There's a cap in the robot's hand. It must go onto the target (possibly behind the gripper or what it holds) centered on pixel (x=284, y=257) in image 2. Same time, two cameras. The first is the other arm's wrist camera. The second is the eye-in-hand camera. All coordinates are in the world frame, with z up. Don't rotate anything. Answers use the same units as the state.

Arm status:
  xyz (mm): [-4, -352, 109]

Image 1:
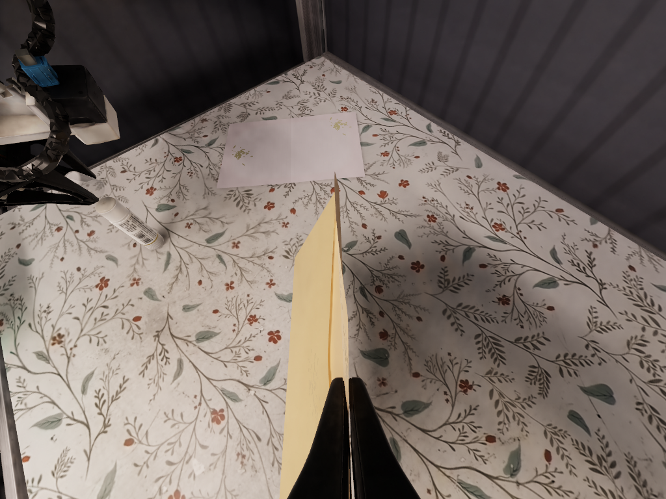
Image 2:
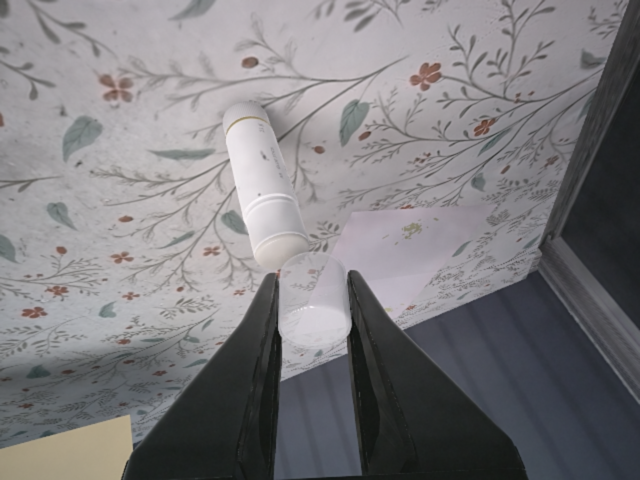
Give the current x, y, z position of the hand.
[-4, -352, 109]
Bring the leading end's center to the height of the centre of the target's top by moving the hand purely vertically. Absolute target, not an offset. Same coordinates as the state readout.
[-4, -352, 98]
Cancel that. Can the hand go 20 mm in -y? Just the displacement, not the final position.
[0, -20, 0]
